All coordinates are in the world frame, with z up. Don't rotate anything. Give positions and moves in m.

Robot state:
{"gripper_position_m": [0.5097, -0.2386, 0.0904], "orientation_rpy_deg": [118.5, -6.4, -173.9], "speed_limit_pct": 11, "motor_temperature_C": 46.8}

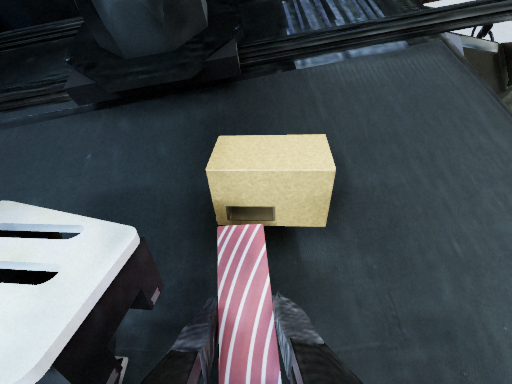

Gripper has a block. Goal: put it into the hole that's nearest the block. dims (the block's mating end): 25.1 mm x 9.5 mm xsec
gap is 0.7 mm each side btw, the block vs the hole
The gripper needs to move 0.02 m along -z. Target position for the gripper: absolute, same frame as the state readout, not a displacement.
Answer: [0.5097, -0.2386, 0.0704]

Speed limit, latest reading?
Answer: 11%
